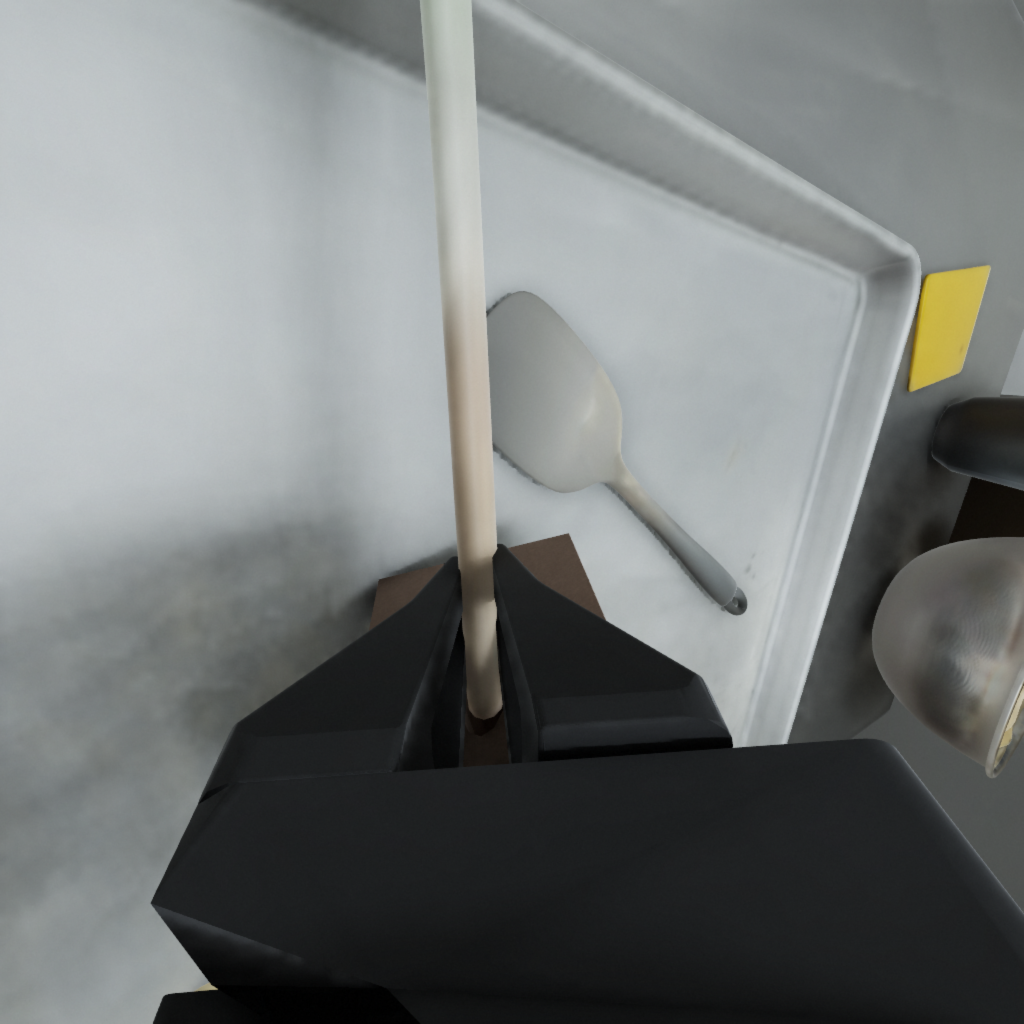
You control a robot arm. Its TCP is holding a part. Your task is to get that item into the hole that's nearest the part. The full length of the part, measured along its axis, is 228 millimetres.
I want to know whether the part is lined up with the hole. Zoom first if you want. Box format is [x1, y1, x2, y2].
[60, 380, 640, 960]
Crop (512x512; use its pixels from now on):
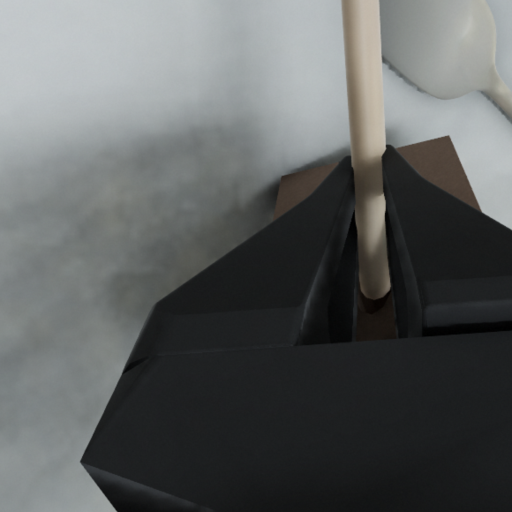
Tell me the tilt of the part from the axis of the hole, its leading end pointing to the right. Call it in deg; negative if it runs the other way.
-13
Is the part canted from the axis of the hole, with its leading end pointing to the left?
yes
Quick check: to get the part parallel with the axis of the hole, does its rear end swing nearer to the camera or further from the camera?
nearer
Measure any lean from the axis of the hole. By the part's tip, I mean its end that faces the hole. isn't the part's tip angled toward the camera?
yes
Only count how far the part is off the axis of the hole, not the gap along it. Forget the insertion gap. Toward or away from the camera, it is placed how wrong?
Too much toward the camera
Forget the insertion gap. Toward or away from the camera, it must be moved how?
Away from the camera
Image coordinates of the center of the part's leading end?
[376, 285]
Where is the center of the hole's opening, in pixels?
[374, 274]
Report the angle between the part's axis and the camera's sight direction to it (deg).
56 degrees
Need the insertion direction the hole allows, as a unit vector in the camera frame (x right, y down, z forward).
[0.21, 0.86, 0.47]
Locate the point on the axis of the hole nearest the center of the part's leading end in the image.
[373, 272]
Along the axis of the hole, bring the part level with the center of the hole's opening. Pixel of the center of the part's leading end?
[377, 287]
